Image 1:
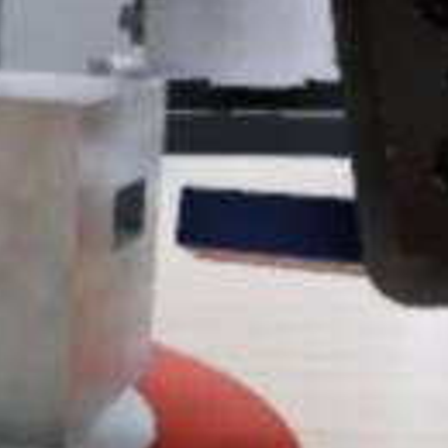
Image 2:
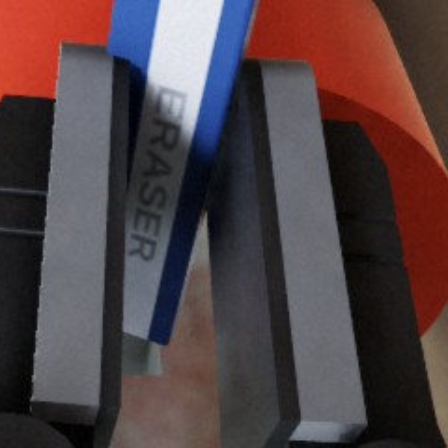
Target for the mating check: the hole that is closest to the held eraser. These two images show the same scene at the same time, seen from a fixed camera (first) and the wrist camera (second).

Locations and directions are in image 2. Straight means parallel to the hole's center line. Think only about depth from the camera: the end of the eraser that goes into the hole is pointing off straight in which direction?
Away from the camera

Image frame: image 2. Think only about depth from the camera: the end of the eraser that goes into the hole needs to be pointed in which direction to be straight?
Toward the camera

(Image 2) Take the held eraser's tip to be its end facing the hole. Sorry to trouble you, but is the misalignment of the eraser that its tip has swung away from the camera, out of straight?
Yes

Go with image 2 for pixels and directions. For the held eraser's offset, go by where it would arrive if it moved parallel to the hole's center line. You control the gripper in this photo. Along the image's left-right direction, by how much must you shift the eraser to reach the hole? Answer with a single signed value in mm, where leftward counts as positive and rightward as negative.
+1.5 mm

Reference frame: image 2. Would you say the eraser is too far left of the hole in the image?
No

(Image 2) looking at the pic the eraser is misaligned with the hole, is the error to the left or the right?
to the right

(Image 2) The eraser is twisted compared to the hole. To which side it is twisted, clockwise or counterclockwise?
Clockwise

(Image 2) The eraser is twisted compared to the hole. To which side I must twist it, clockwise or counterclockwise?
Counterclockwise

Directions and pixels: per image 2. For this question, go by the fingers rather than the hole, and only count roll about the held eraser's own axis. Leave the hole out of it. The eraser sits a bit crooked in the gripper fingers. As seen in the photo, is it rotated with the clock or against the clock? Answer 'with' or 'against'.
with

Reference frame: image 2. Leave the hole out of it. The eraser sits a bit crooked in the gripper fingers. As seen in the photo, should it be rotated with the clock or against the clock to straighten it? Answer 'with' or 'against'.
against

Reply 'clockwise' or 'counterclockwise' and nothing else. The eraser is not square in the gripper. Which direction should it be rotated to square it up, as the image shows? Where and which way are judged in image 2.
counterclockwise
